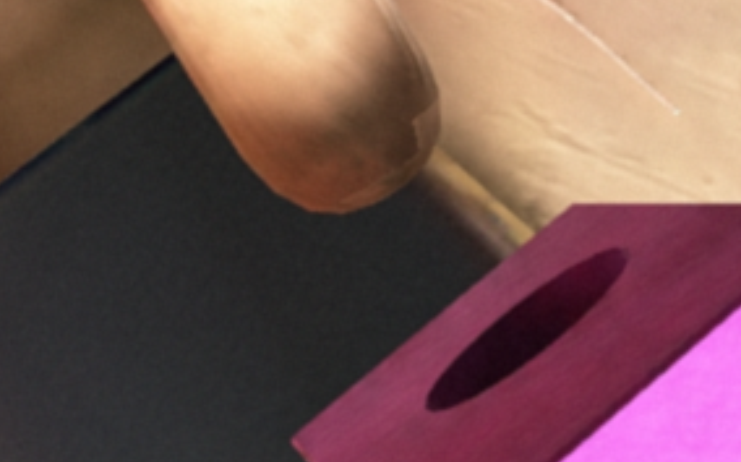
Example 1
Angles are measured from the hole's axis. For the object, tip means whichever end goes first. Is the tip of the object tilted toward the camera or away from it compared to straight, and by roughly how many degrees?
Away from the camera, 3°
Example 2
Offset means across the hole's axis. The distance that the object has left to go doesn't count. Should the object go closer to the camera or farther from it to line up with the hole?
Closer
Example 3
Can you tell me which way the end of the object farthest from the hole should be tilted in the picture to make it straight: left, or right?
Left
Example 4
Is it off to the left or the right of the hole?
left
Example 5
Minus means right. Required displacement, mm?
-2.5 mm
